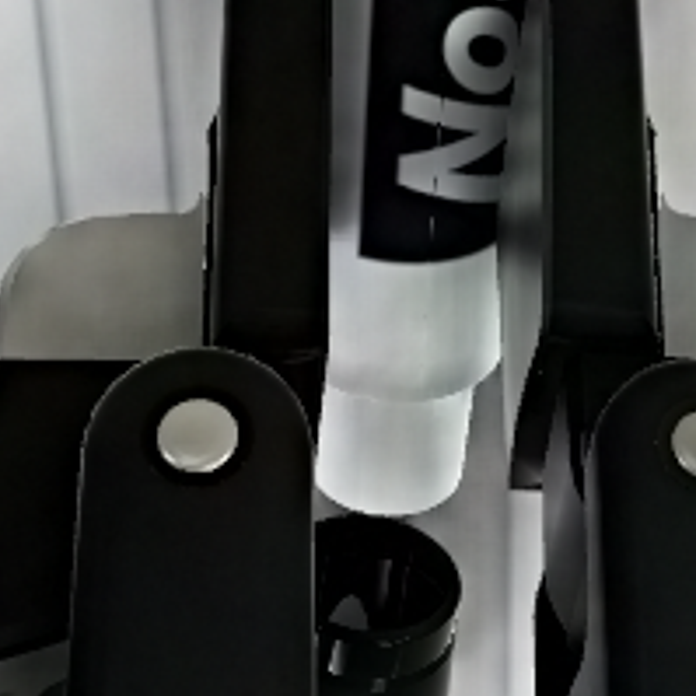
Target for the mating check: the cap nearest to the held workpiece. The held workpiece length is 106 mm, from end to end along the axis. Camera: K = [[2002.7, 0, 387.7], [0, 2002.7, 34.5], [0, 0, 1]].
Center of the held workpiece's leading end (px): (386, 465)
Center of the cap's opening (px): (368, 574)
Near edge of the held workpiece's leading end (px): (378, 515)
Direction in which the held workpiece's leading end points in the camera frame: [-0.05, 0.89, 0.45]
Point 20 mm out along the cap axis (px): (400, 375)
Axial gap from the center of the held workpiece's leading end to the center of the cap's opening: 11 mm
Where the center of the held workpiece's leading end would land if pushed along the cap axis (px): (369, 570)
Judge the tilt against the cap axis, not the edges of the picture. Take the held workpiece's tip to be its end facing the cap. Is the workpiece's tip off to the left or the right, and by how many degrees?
The right, 4°
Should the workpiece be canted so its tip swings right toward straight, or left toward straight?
Left
